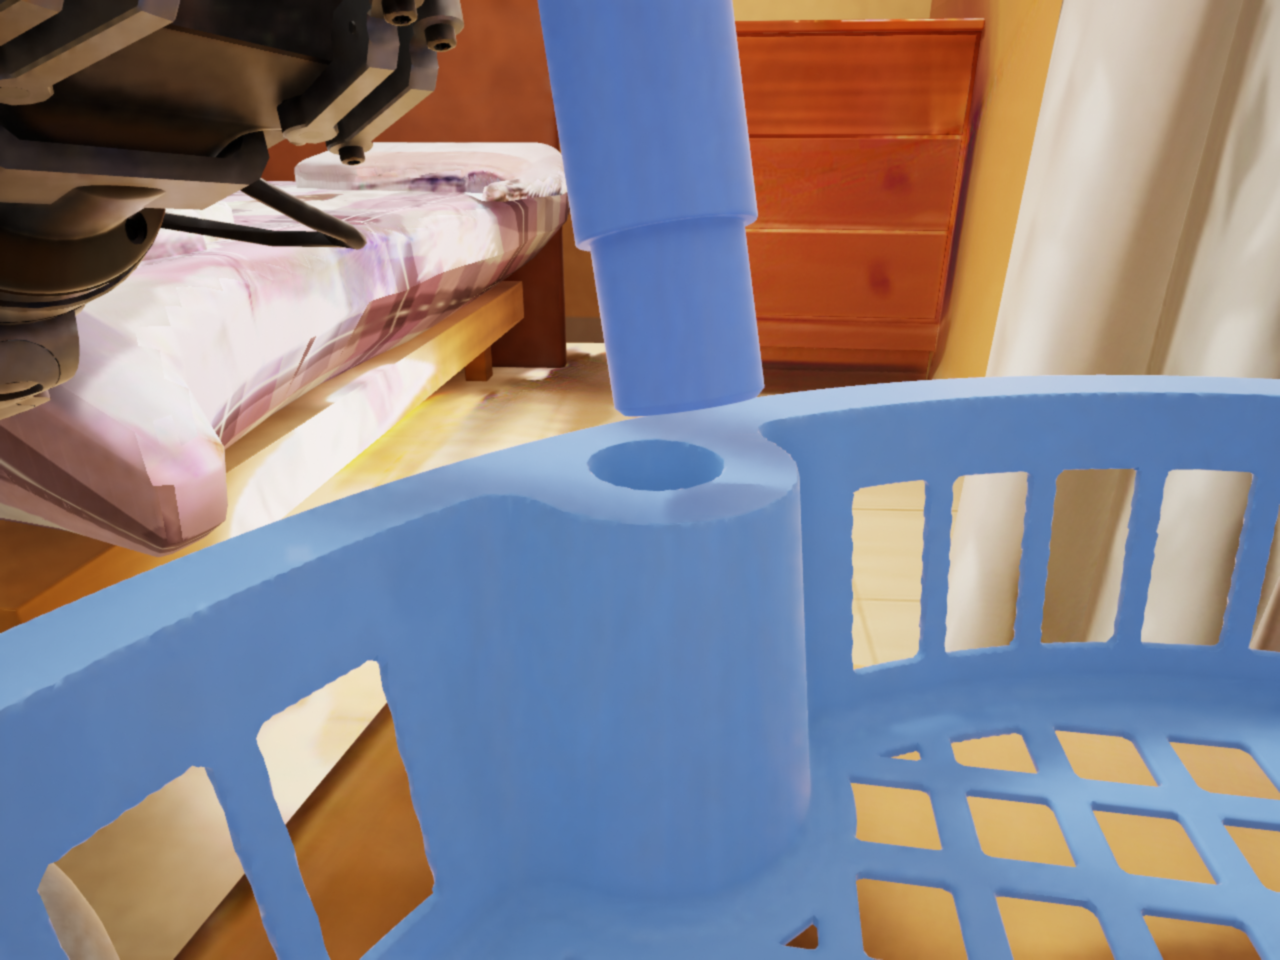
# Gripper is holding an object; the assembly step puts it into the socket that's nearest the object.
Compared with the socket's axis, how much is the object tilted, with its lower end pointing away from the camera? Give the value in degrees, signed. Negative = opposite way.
-13
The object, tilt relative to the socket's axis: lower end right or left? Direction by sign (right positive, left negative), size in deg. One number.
9
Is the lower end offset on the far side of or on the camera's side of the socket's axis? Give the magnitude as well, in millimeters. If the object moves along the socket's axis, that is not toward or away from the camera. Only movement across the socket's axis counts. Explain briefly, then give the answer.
Lower end at [690, 405], socket at [656, 463]
Gap along the axis ≈ 11.9 mm
Pushed straight in, it lands at [687, 496]
Its miss has a component of 32.4 px towards the camera
Scale that way ≈ 2.93 px/mm
Offset = 32.4 / 2.93 = 11.1 mm
Answer: Camera's side, 11.1 mm
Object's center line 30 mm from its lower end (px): [654, 144]
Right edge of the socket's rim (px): [724, 464]
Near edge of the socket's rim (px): [654, 490]
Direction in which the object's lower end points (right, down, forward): [0.15, 0.98, 0.16]
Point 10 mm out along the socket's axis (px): [657, 393]
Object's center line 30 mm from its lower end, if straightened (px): [697, 132]
